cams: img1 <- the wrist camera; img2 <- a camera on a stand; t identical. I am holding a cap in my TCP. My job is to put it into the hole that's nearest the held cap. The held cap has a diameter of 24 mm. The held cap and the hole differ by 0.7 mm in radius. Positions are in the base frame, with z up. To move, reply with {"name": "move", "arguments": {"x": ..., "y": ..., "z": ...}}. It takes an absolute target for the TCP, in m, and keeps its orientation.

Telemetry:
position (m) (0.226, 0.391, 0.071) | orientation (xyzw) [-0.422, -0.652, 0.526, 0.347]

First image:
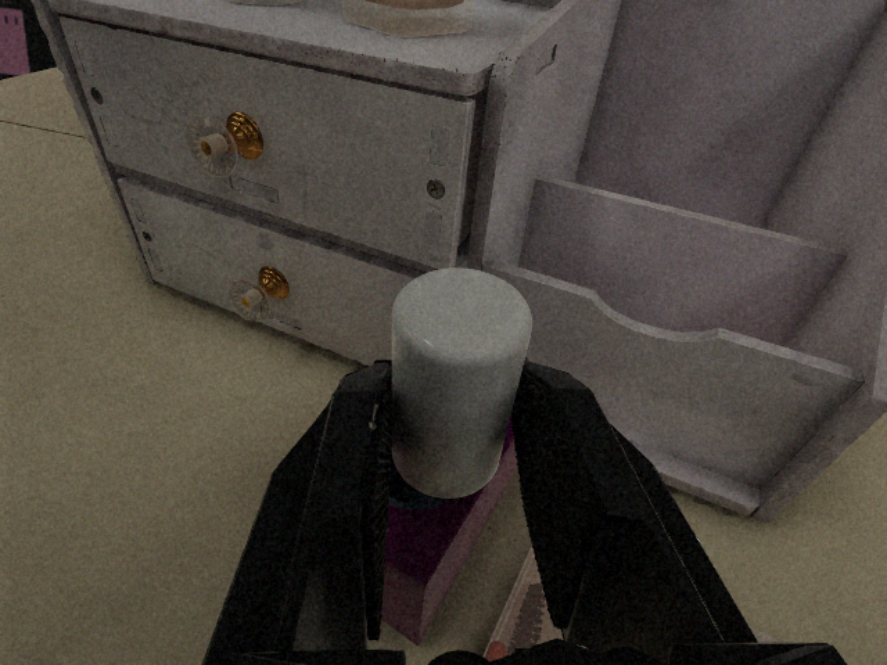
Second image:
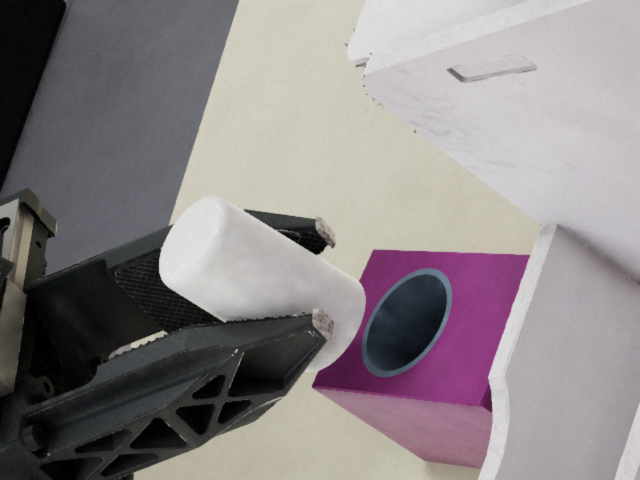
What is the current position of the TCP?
(0.226, 0.391, 0.071)

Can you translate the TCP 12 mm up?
{"name": "move", "arguments": {"x": 0.226, "y": 0.391, "z": 0.083}}

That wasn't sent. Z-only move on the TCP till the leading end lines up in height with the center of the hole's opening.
{"name": "move", "arguments": {"x": 0.226, "y": 0.391, "z": 0.055}}
